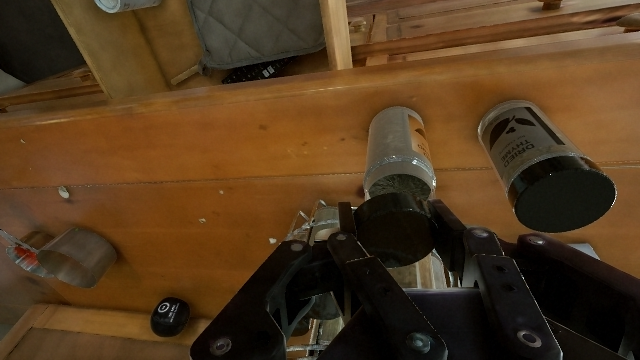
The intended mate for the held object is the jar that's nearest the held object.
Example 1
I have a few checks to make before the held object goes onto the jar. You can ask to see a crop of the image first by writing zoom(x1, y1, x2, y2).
zoom(320, 130, 480, 290)
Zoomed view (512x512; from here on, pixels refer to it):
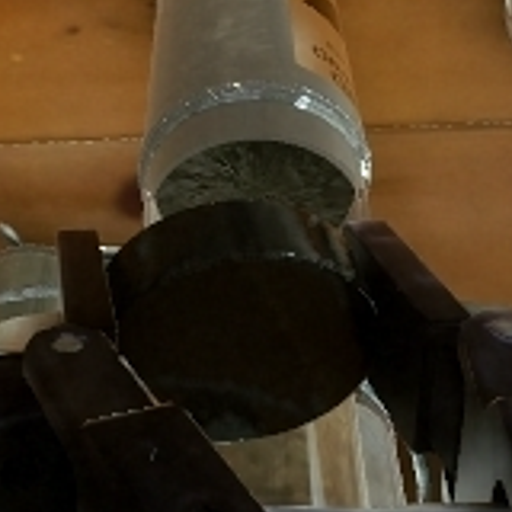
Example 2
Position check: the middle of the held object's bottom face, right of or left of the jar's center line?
left
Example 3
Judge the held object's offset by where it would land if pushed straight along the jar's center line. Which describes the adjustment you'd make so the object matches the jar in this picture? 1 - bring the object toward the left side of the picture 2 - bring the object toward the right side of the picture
2
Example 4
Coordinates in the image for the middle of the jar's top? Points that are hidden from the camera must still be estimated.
(253, 223)
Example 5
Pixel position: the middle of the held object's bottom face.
(225, 300)
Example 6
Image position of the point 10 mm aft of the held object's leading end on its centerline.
(236, 344)
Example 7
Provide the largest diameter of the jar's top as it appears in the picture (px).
227
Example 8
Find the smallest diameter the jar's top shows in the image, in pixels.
168
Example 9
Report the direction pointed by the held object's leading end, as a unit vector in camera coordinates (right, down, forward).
[0.01, -0.59, 0.81]
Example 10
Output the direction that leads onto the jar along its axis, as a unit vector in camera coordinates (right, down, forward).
[0.18, -0.59, 0.78]
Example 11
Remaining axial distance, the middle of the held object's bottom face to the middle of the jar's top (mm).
19 mm
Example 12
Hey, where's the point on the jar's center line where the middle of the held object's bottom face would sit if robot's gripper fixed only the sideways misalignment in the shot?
(257, 296)
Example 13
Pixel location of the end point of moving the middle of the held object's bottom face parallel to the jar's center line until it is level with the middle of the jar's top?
(224, 227)
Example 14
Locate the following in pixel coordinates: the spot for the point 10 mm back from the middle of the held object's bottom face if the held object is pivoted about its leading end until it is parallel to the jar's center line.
(226, 344)
